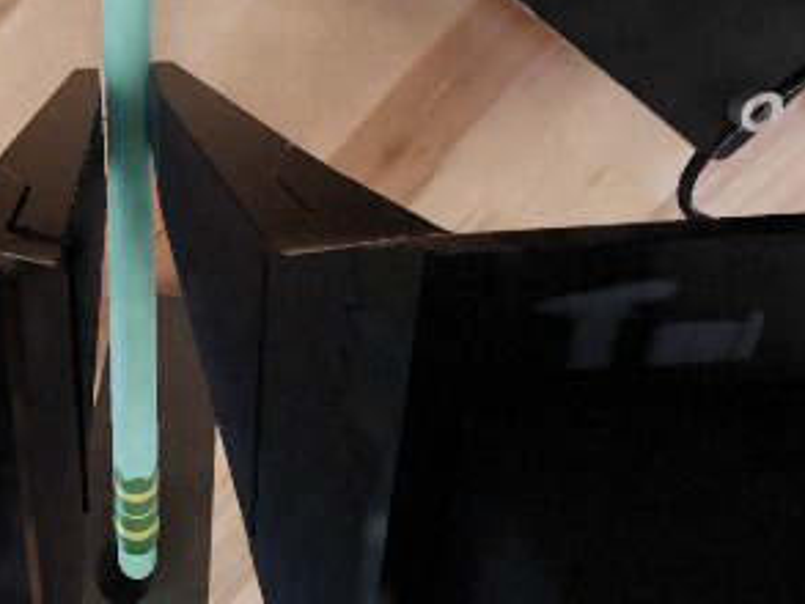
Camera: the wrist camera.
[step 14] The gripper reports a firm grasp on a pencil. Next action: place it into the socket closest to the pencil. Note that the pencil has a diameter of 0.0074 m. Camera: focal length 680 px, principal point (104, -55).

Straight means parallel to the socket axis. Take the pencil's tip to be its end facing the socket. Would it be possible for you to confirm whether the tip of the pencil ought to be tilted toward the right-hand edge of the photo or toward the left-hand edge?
It ought to be tilted toward the left-hand edge.
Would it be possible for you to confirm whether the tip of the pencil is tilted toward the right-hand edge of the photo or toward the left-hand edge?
It is tilted toward the right-hand edge.
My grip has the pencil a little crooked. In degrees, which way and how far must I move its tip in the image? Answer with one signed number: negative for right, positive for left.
2°
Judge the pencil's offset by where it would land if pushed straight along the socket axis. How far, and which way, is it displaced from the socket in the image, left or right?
2.3 mm right
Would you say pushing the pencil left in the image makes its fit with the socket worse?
No
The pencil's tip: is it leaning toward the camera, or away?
toward
